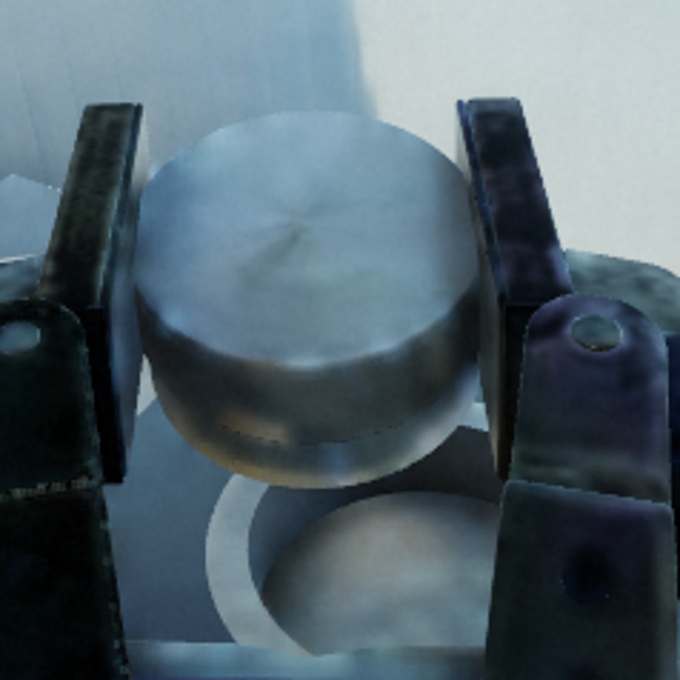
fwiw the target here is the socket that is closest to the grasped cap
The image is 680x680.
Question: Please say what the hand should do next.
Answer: Swing the grasped cap's back end 11° away from the camera, pivoting on its leading end. Move the grasped cap 10.6 mm right and 2.3 mm toward the camera. Then push it straight in.
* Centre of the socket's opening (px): [423, 540]
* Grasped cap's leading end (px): [314, 343]
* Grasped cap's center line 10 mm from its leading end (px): [308, 276]
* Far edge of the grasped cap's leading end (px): [309, 226]
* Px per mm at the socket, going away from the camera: 6.6
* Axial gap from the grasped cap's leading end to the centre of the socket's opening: 24.8 mm
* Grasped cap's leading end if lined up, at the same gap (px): [410, 352]
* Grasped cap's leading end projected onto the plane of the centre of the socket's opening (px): [330, 528]
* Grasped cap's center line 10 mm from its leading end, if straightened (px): [307, 265]
